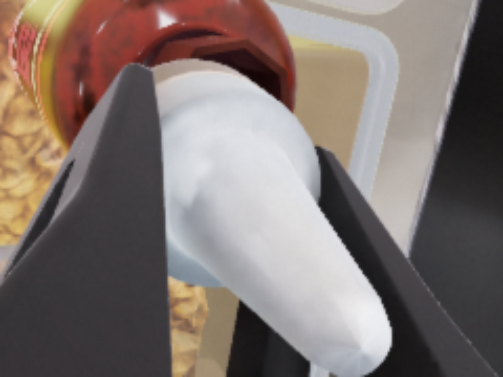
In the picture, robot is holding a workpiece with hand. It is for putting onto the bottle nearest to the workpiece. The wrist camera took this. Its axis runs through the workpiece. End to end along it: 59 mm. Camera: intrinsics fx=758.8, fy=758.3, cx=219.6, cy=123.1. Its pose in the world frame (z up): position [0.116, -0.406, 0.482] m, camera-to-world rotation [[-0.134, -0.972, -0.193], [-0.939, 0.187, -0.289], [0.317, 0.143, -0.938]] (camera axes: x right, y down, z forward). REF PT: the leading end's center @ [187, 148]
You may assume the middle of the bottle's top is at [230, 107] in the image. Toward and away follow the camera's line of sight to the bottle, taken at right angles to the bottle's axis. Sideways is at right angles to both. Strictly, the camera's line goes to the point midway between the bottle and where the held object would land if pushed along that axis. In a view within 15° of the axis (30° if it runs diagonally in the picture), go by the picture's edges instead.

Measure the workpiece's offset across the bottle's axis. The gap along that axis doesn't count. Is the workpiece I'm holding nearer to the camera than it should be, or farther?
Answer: It's nearer than it should be.
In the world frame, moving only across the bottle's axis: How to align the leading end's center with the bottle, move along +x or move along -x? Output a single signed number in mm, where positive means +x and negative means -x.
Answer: 4
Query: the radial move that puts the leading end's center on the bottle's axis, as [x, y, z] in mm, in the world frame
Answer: [4.0, -9.3, 0.0]
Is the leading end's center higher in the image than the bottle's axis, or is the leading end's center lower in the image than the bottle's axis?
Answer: lower
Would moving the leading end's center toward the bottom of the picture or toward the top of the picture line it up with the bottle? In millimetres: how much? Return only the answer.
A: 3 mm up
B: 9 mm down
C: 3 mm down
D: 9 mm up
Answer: D
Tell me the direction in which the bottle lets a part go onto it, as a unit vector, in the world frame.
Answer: [0.00, 0.00, -1.00]
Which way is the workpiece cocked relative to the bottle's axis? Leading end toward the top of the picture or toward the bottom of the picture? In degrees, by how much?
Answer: 6° up
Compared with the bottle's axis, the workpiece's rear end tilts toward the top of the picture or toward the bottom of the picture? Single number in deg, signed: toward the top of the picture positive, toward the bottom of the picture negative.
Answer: -6
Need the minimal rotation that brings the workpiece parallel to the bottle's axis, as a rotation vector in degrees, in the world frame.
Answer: [3, 6, 0]
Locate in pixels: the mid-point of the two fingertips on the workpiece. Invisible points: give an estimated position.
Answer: [213, 132]
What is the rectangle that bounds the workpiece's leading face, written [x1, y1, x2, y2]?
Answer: [96, 58, 272, 232]
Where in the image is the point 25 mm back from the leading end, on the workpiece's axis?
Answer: [236, 205]
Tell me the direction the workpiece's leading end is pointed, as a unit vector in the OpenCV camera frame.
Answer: [-0.28, -0.25, 0.93]
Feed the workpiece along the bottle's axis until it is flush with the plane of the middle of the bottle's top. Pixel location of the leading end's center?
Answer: [178, 142]
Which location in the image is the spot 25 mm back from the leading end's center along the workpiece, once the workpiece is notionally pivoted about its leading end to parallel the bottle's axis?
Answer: [243, 183]
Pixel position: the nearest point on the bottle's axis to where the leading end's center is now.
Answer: [240, 111]
